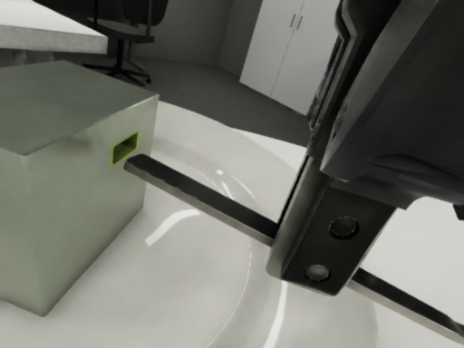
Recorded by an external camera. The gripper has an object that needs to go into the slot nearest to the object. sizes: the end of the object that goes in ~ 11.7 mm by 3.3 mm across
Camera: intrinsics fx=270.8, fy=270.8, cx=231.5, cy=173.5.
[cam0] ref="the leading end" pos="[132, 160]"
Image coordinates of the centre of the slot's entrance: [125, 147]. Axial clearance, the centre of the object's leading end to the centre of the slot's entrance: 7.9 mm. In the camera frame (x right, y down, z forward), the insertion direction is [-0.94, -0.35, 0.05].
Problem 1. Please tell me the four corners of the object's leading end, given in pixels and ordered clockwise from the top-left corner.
[123, 160], [142, 152], [139, 160], [120, 168]
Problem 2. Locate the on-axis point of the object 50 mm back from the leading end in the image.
[267, 232]
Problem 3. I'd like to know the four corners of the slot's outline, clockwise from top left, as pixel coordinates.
[113, 147], [137, 131], [136, 148], [112, 165]
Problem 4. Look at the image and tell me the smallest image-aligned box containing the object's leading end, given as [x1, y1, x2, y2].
[120, 152, 142, 168]
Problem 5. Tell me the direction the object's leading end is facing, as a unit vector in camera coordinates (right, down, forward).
[-0.89, -0.46, 0.06]
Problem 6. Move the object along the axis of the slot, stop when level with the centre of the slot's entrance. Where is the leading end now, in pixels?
[110, 152]
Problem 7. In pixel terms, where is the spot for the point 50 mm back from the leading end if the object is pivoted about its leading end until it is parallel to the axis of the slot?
[275, 213]
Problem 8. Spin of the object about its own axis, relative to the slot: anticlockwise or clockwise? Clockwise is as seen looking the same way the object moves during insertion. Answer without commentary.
Clockwise
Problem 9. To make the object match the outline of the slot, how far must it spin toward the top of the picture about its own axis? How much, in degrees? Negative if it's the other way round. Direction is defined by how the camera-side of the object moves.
-10.1
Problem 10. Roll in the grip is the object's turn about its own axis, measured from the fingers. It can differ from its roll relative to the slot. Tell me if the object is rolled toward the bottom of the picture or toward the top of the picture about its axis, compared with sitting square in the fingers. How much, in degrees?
Up, 8.6 deg
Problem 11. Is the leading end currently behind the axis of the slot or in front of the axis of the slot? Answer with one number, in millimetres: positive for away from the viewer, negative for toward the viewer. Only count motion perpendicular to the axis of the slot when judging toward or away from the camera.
-9.3
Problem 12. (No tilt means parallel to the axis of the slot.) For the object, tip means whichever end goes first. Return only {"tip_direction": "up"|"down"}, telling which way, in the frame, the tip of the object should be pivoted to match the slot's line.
{"tip_direction": "down"}
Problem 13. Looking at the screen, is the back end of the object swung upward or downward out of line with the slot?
downward
